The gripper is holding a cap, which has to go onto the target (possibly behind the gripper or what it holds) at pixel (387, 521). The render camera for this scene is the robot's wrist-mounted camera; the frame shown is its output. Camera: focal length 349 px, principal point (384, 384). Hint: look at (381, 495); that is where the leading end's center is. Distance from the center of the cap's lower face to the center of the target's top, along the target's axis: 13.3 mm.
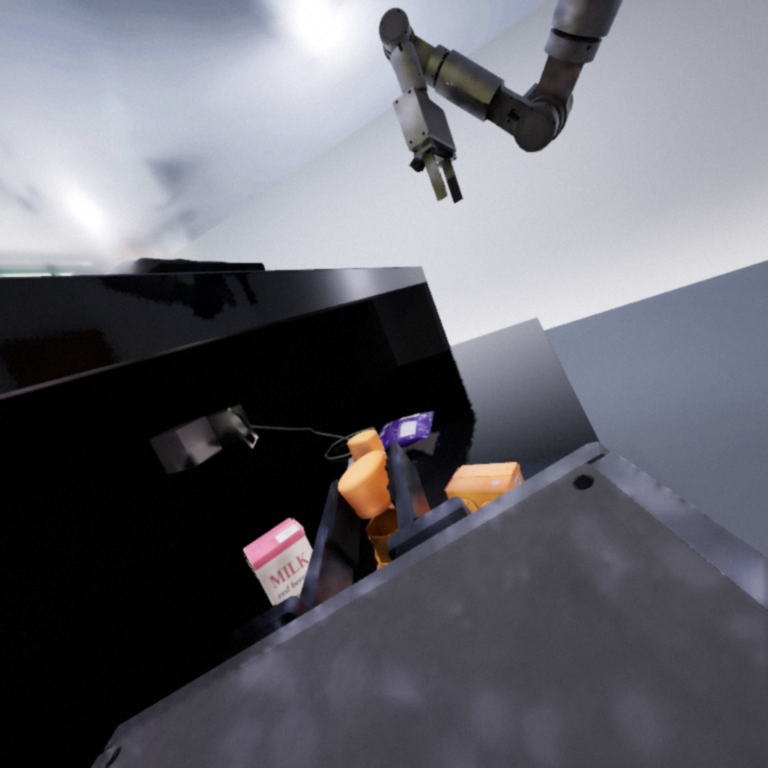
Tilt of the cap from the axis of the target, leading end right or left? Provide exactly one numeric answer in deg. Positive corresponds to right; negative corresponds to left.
+15
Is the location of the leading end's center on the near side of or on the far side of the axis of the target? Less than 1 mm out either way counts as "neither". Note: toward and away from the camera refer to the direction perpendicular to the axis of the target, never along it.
far side
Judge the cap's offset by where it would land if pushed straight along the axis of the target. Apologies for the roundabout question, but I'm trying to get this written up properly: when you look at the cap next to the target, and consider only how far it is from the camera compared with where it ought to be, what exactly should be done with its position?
Move it closer to the camera
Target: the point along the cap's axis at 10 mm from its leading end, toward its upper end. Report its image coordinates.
(370, 481)
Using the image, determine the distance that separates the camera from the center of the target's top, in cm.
19.8 cm
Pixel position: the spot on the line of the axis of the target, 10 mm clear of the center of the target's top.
(380, 505)
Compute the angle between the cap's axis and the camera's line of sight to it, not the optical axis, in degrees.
66
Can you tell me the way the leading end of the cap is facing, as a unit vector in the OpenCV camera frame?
[0.60, 0.78, 0.19]
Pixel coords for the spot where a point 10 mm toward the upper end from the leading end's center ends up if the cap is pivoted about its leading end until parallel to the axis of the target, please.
(374, 479)
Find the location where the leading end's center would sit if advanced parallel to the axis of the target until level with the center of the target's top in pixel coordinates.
(390, 516)
